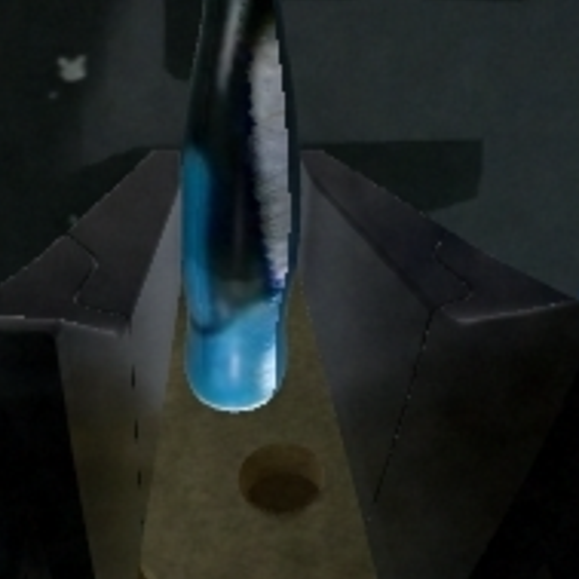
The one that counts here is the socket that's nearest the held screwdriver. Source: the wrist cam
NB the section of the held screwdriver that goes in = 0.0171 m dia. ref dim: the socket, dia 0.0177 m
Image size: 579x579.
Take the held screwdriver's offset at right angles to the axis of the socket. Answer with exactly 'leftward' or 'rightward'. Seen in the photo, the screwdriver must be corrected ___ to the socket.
rightward

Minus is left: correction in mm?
7 mm

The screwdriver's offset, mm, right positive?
-7 mm

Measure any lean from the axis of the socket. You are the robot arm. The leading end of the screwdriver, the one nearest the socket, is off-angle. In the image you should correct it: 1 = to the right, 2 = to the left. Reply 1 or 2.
1

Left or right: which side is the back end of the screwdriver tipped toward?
Right

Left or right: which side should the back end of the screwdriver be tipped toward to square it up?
Left

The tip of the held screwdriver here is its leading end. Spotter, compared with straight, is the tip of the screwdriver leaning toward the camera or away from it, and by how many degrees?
Toward the camera, 12°

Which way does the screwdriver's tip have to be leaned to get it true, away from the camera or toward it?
Away
